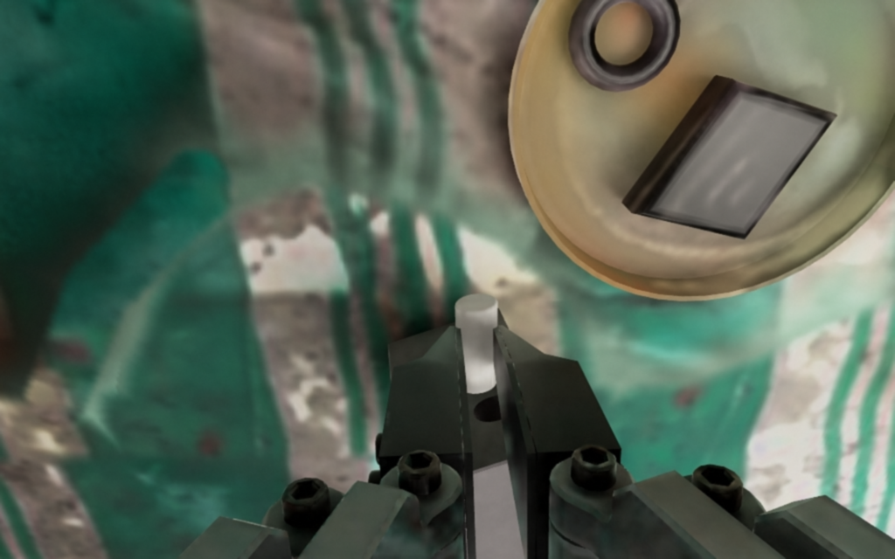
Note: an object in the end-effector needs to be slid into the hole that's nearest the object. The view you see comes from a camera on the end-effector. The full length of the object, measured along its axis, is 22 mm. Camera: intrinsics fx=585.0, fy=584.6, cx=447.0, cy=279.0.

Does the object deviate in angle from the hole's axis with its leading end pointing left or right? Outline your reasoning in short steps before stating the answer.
Leading end at (477, 383)
20 mm back along its center line: (471, 310)
If it were straight, that would be at (454, 312)
The difference has a component of 17.4 px right
At about 4.45 px/mm, that's 17.4 / 4.45 = 3.9 mm
Its tail end leans asin(3.9 / 20) = 11° that way, so its leading end points left
So: Left
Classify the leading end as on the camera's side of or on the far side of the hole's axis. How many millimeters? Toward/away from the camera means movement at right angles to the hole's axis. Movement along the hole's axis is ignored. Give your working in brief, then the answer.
Leading end at (477, 383), hole at (495, 407)
Gap along the axis ≈ 10.2 mm
Pushed straight in, it lands at (487, 416)
Its miss has a component of 5.9 px towards the camera
Scale that way ≈ 2.53 px/mm
Offset = 5.9 / 2.53 = 2.3 mm
So: Camera's side, 2.3 mm
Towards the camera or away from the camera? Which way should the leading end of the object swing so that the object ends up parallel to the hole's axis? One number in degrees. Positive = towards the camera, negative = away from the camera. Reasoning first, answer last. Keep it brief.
Leading end at (477, 383)
20 mm back along its center line: (471, 310)
If it were straight, that would be at (454, 312)
The difference has a component of 1.7 px towards the camera
At about 2.08 px/mm, that's 1.7 / 2.08 = 0.8 mm
Its tail end leans asin(0.8 / 20) = 2° that way, so its leading end points away from the camera
So: 2
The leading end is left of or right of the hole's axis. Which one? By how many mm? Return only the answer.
Left, 2.5 mm
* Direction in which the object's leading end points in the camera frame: [0.08, 0.89, 0.44]
